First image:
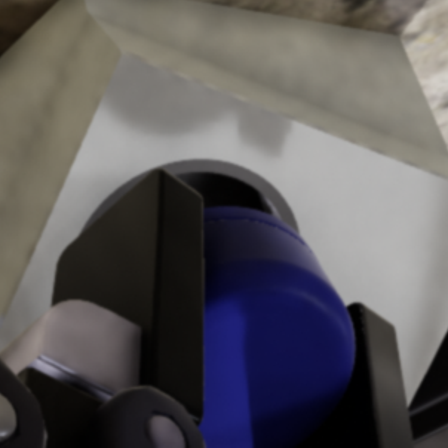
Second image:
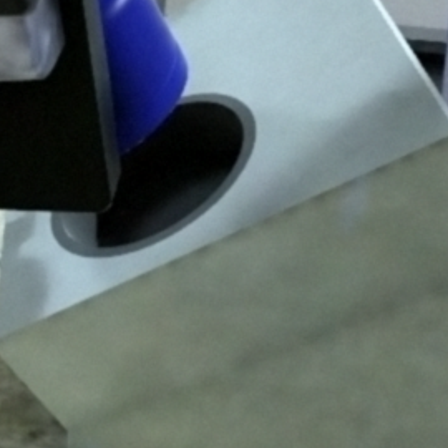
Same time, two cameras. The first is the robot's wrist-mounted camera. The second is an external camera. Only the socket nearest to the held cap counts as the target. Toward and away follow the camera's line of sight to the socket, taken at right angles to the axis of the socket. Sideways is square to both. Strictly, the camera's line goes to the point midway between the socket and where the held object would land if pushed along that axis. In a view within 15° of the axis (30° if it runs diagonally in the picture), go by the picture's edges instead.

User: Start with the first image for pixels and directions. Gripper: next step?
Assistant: Swing the held cap's rear end 5° right, pivoting on its leading end. Move the held cap 2.0 mm away from the camera. Then push it straight in.
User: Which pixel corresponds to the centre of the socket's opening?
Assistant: [189, 271]
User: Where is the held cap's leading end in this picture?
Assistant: [214, 305]
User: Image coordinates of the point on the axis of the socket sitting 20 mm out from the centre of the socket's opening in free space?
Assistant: [230, 334]
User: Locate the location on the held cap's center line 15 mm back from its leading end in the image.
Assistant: [241, 365]
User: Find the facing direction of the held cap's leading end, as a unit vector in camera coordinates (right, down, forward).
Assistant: [-0.32, -0.39, 0.87]
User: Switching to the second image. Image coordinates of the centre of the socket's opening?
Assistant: [148, 170]
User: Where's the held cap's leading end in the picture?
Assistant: [92, 108]
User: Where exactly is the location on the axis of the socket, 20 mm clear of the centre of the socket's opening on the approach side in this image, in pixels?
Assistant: [82, 72]
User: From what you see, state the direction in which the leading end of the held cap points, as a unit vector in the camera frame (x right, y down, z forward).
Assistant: [0.46, 0.70, 0.55]
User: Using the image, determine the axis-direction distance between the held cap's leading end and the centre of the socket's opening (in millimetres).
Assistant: 14.9 mm
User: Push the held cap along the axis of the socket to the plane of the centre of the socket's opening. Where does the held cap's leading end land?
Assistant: [140, 180]
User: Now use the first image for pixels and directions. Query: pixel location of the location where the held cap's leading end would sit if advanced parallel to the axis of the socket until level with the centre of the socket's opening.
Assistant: [184, 260]
